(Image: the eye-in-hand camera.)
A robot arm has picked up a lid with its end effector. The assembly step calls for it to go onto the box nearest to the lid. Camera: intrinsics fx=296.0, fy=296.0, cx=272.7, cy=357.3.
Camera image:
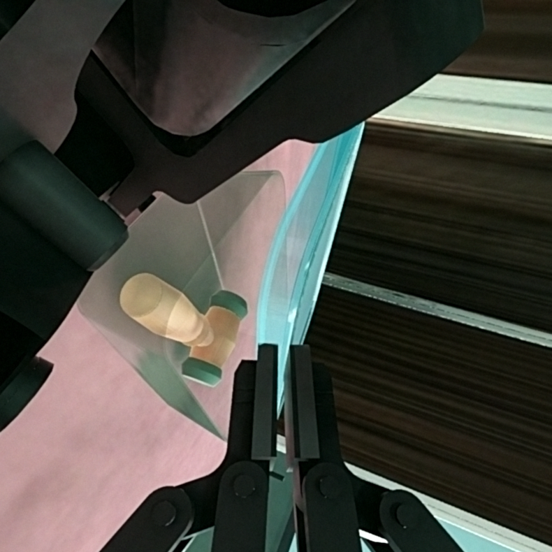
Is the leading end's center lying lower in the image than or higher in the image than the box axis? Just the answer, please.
Higher
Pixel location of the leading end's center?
[292, 297]
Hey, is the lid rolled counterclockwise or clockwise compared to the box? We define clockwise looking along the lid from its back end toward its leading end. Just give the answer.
Clockwise
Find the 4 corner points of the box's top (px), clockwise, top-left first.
[283, 153], [287, 329], [229, 448], [144, 335]
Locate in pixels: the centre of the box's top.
[251, 330]
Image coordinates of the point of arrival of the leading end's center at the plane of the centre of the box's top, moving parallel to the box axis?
[261, 288]
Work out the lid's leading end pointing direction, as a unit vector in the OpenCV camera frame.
[-0.95, -0.29, 0.11]
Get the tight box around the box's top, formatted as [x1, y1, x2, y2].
[144, 153, 287, 448]
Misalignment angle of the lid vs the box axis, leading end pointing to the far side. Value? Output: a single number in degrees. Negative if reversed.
-8.3
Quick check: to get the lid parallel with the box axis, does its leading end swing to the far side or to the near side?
Far side
